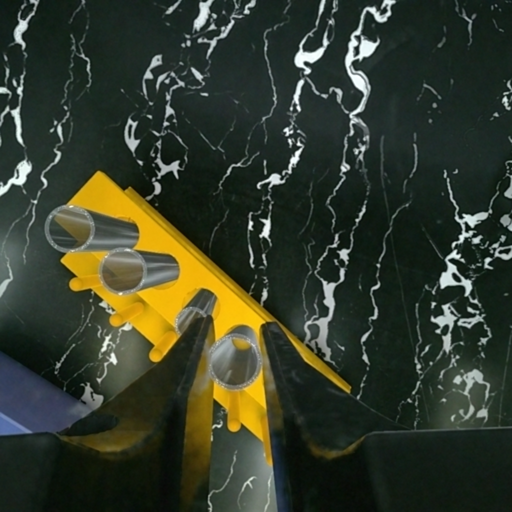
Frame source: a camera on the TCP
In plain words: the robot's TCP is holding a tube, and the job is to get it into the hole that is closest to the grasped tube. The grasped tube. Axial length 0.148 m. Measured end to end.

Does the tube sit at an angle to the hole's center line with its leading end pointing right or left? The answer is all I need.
Right

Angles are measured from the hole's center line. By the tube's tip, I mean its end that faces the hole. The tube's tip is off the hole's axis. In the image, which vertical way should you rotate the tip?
Up

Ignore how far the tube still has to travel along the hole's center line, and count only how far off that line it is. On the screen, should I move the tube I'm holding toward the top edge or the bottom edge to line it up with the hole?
bottom

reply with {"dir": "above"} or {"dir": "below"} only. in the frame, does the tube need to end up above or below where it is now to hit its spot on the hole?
{"dir": "below"}

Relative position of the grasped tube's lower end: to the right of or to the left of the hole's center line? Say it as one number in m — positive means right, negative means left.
0.001

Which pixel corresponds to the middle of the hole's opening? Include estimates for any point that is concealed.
(241, 342)

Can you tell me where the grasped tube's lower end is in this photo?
(243, 337)

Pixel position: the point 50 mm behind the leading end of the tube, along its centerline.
(241, 342)

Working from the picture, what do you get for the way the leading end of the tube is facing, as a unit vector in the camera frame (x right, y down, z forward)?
[-0.01, 0.13, 0.99]

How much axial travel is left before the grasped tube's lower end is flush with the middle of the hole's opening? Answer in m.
Hard to tell from nearly end-on: probably 0.000 to 0.023 m. A side view would help.

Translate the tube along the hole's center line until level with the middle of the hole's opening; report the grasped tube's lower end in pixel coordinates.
(243, 337)

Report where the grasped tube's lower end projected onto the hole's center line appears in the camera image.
(241, 343)

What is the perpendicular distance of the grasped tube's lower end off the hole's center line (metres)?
0.004 m
